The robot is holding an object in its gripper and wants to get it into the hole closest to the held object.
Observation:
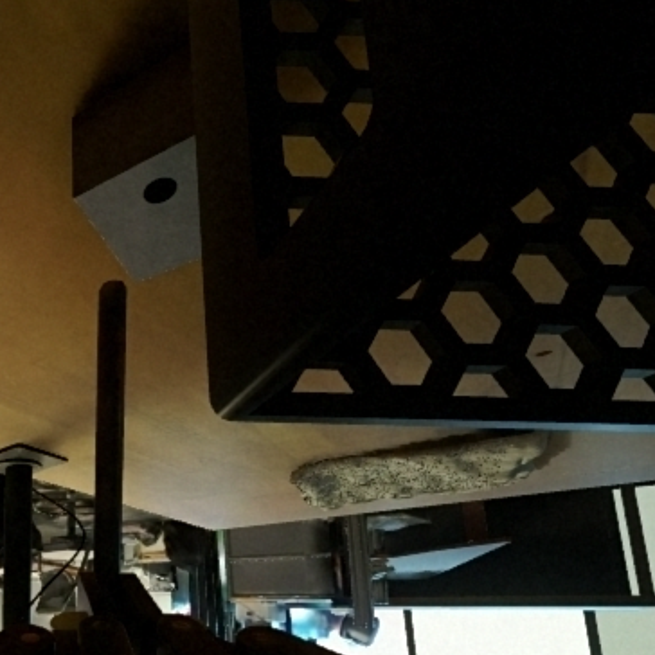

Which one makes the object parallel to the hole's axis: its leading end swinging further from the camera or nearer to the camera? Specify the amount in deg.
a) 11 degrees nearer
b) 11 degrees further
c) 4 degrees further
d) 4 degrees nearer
b

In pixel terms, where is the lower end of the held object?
[112, 284]

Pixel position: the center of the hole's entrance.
[160, 190]

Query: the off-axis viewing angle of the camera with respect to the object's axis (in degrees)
67

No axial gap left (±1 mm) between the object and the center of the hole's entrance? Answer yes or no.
No

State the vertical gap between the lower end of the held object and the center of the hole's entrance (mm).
32.8

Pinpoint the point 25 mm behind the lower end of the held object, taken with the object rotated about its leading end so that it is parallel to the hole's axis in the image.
[114, 355]

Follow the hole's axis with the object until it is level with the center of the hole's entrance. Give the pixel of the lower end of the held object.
[110, 196]
